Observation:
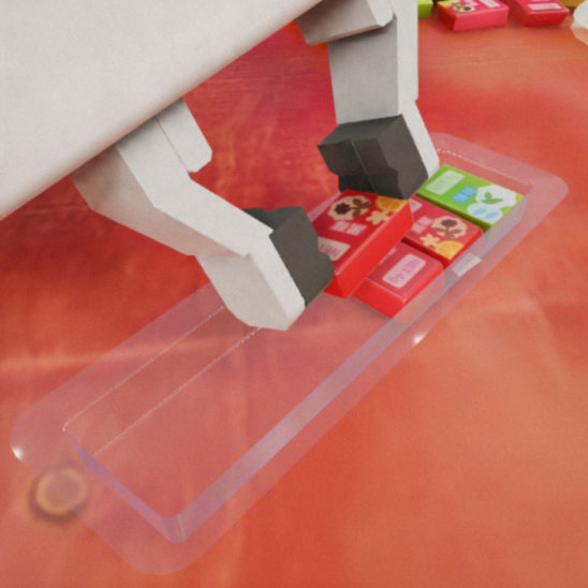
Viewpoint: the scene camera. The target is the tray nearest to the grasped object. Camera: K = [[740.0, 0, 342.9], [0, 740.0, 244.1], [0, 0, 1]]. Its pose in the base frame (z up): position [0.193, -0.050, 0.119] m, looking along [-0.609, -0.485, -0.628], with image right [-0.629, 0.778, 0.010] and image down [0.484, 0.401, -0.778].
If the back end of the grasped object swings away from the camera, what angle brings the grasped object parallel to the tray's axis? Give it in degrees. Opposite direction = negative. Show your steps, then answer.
Bottom at x=351, y=253
10 mm back along its center line: x=339, y=214
If it were straight, that would be at x=352, y=214
The difference has a component of 1.1 px away from the camera
At about 2.99 px/mm, that's 1.1 / 2.99 = 0.4 mm
Its back end leans asin(0.4 / 10) = 2° that way, so its bottom points towards the camera
Answer: -2
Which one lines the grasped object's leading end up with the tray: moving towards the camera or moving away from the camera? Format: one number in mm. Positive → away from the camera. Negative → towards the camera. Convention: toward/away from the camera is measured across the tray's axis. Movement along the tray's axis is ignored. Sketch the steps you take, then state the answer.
Bottom at x=351, y=253, tray at x=342, y=284
Gap along the axis ≈ 9.0 mm
Pushed straight in, it lands at x=350, y=285
Its miss has a component of 1.2 px towards the camera
Scale that way ≈ 3.11 px/mm
Offset = 1.2 / 3.11 = 0.4 mm
Answer: +0.4
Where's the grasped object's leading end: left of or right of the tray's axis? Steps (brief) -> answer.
Bottom at x=351, y=253, tray at x=342, y=284
Gap along the axis ≈ 9.0 mm
Pushed straight in, it lands at x=350, y=285
Its miss has a component of 8.5 px right
Scale that way ≈ 4.63 px/mm
Offset = 8.5 / 4.63 = 1.8 mm
Answer: right
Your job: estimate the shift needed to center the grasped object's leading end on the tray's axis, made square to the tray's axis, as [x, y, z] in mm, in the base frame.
[0.8, -1.7, 0.0]
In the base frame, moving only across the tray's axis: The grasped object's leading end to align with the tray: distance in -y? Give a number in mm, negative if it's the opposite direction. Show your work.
Move right ≈ -1.8 mm, along [-0.62, 0.79, 0.00]
Move away from the camera ≈ 0.4 mm, along [-0.79, -0.62, 0.00]
y: -1.8 × 0.79 + 0.4 × -0.62 = -1.7 mm
Answer: +1.7
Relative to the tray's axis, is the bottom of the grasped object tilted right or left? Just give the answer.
right
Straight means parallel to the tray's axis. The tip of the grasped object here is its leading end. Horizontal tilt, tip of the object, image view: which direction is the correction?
Left
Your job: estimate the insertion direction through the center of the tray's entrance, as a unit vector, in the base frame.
[0.00, 0.00, -1.00]
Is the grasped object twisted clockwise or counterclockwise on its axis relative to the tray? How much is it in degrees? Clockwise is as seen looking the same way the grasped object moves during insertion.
counterclockwise, 2 degrees
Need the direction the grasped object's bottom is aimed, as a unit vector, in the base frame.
[-0.13, 0.22, -0.97]
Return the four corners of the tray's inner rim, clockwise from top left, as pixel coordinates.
x=60, y=428, x=440, y=148, x=534, y=186, x=169, y=523
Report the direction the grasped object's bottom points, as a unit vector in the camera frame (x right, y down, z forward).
[0.25, 0.78, 0.58]
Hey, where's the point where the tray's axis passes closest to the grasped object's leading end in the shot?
x=342, y=252
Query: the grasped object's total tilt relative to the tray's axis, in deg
15 degrees
